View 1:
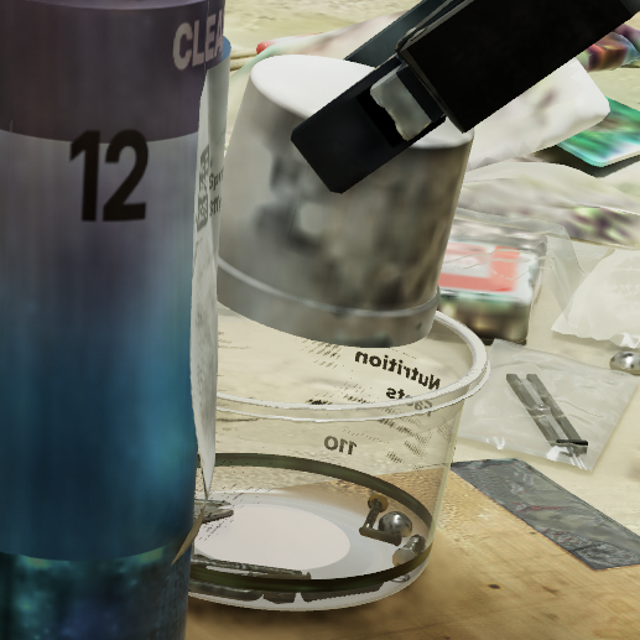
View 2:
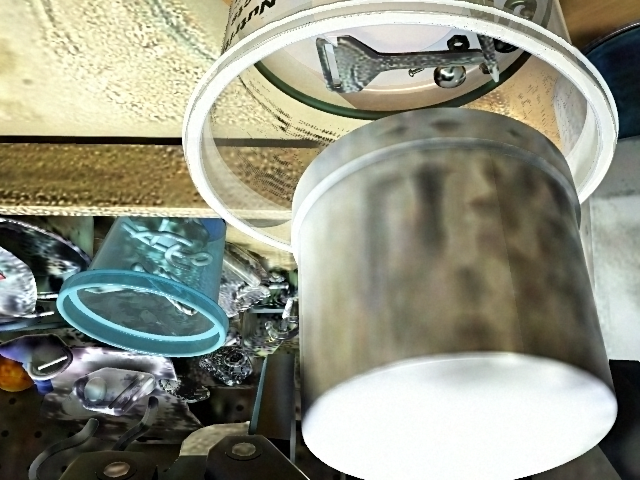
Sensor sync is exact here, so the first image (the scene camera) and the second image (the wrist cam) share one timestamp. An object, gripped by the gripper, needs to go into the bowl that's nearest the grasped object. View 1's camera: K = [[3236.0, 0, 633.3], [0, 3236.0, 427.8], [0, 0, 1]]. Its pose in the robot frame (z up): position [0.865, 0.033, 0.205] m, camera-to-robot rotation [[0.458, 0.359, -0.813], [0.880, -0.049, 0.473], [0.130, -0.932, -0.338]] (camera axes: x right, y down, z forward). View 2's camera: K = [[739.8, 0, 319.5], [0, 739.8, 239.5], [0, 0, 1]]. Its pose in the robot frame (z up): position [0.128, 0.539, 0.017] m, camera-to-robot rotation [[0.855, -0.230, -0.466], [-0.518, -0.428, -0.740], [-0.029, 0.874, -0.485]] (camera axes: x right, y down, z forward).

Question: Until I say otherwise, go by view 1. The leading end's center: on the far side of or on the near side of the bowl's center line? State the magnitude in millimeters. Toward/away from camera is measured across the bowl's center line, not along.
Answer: near side, 9.6 mm
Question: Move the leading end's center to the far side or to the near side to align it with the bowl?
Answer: far side
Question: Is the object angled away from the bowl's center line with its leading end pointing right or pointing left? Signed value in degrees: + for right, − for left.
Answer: -9
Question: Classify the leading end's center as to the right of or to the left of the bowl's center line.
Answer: right
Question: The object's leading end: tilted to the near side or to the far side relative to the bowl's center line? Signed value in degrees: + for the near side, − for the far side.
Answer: -3
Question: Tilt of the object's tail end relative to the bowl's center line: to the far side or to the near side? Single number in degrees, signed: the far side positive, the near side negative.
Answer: -3
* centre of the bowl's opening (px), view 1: [287, 337]
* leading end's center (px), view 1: [311, 292]
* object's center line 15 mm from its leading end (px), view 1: [324, 244]
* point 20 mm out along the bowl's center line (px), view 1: [293, 271]
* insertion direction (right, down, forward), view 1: [-0.13, 0.93, 0.34]
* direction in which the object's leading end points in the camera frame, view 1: [-0.29, 0.88, 0.37]
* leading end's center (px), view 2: [430, 213]
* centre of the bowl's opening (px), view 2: [392, 170]
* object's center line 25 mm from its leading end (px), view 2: [440, 294]
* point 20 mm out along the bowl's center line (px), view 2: [393, 233]
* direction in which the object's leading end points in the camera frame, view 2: [-0.01, -0.78, 0.62]
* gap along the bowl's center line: 17.5 mm
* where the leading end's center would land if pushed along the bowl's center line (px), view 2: [427, 156]
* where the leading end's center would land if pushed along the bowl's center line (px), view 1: [305, 350]
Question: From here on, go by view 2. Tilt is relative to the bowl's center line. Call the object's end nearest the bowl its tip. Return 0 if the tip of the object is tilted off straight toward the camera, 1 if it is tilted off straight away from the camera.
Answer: 1
